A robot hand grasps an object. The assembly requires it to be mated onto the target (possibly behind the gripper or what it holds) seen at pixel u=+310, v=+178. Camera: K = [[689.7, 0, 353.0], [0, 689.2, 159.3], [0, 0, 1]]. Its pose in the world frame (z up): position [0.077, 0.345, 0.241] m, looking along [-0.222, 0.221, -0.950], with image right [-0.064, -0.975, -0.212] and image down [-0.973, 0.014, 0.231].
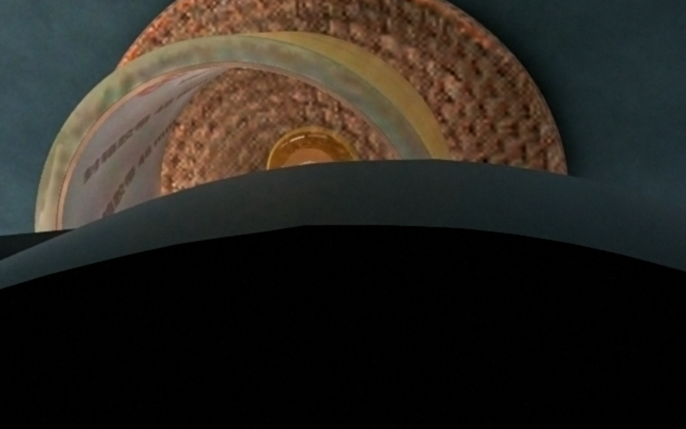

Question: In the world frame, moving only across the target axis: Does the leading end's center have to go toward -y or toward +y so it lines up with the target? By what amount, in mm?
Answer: 0 mm
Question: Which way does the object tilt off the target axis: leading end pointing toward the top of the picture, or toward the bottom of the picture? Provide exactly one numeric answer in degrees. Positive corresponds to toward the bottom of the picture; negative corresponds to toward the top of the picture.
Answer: 2
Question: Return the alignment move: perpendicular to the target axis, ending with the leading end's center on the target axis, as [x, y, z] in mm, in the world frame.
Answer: [0.0, -0.2, 0.0]
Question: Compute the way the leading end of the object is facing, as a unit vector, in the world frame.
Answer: [-0.03, 0.09, -1.00]
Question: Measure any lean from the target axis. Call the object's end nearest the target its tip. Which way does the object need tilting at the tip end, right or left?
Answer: Right
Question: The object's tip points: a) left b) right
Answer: a
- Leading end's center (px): (293, 193)
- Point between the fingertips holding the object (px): (435, 253)
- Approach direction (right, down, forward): [0.21, -0.23, 0.95]
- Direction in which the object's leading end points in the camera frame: [0.13, -0.20, 0.97]
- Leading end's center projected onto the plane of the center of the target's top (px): (310, 178)
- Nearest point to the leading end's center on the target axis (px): (294, 193)
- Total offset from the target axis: 0 mm
